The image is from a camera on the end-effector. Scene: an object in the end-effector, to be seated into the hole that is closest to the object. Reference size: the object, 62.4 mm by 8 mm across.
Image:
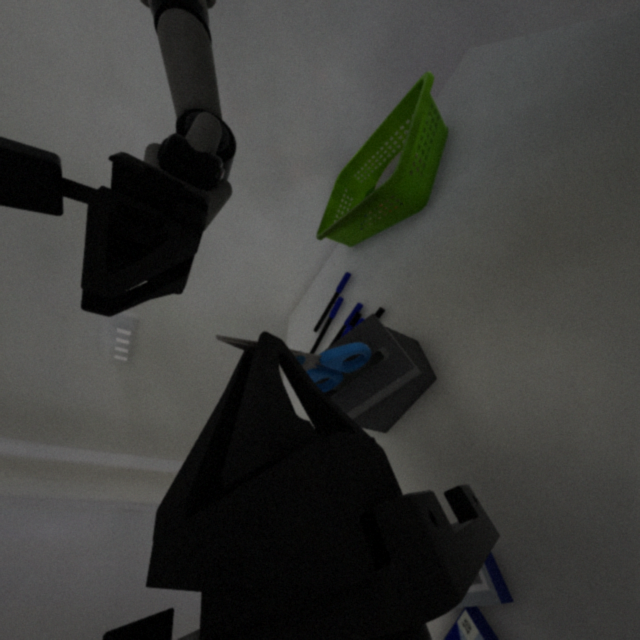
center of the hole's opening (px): (352, 374)
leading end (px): (347, 372)
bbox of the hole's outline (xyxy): [324, 350, 383, 397]
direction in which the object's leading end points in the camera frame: [0.53, 0.29, 0.80]
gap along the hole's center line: 3.9 mm
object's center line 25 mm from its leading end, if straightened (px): (336, 369)
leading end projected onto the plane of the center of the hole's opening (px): (349, 373)
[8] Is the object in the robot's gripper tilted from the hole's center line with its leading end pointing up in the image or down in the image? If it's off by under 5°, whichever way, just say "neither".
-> neither
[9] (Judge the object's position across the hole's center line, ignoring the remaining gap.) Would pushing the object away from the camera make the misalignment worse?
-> Yes
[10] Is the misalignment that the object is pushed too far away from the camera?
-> Yes
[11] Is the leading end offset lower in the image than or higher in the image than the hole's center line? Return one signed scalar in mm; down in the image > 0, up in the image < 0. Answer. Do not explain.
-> -0.5
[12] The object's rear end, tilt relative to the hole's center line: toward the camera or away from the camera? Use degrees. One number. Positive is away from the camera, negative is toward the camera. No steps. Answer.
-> 4.7
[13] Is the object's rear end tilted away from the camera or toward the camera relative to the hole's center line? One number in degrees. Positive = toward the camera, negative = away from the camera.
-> -4.7
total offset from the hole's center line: 3.5 mm
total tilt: 4.7°
